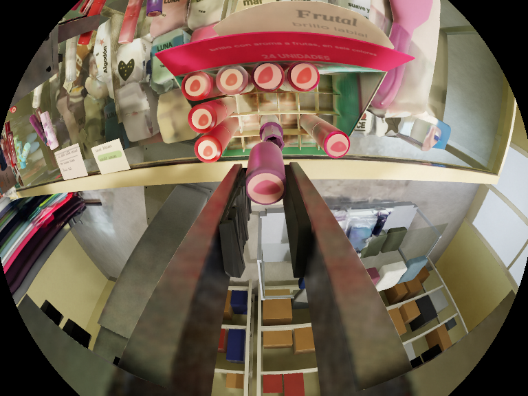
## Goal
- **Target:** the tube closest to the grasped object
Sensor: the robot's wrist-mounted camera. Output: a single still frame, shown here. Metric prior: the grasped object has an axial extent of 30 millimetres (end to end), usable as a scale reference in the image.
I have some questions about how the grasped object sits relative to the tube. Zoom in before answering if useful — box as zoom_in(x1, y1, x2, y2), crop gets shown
zoom_in(220, 100, 320, 200)
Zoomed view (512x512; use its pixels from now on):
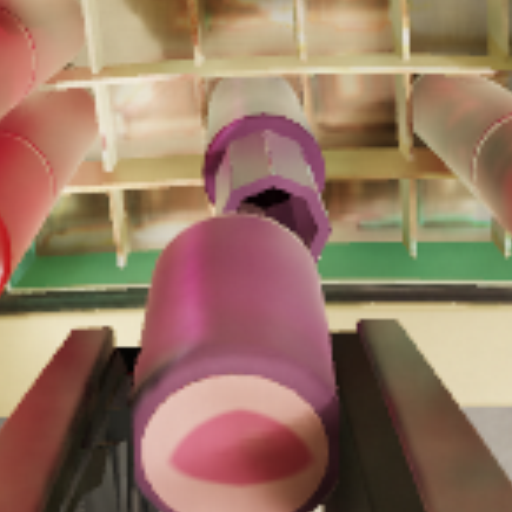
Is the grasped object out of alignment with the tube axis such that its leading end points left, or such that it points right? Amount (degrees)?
Right, 1°
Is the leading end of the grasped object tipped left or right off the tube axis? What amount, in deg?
Right, 1°
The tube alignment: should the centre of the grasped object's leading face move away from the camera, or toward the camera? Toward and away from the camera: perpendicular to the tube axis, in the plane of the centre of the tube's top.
Toward
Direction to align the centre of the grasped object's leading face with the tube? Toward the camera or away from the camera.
Toward
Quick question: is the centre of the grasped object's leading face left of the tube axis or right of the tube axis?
Left
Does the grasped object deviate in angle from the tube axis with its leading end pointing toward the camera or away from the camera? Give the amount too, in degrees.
Toward, 4°
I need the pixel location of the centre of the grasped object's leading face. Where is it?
(235, 289)
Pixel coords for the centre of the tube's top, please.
(273, 229)
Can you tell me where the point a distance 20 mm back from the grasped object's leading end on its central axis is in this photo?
(235, 387)
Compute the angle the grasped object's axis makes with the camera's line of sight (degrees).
24°
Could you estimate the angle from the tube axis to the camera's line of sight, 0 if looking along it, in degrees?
17°
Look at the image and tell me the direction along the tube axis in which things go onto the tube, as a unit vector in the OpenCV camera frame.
[0.00, -0.55, 0.84]
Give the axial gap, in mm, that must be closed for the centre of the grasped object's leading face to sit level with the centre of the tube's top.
11.8 mm
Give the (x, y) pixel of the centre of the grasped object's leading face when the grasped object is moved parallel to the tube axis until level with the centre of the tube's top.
(234, 253)
